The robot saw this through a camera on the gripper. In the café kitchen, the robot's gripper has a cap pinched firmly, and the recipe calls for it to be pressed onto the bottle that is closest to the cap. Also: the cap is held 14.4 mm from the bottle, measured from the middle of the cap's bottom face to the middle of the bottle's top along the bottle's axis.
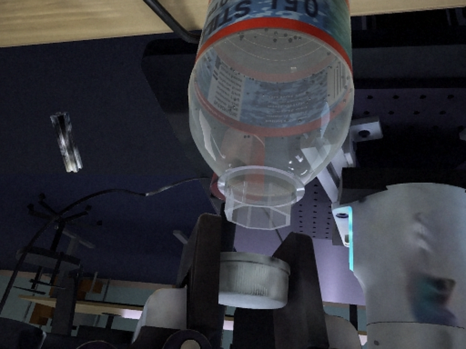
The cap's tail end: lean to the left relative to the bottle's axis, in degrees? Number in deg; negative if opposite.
-1.3

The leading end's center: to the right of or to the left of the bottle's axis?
Left

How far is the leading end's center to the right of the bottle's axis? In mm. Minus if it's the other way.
-1.9

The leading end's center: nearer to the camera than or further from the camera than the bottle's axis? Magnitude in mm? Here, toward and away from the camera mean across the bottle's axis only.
Further, 6.2 mm

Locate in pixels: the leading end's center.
(247, 264)

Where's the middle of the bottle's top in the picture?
(257, 218)

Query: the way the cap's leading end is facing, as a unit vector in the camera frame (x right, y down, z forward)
[0.10, -0.88, 0.47]

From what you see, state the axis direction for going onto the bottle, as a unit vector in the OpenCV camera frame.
[0.13, -0.88, 0.47]

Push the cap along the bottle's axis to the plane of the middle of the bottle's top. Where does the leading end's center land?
(251, 223)

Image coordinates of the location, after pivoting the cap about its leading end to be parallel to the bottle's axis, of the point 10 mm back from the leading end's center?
(243, 294)
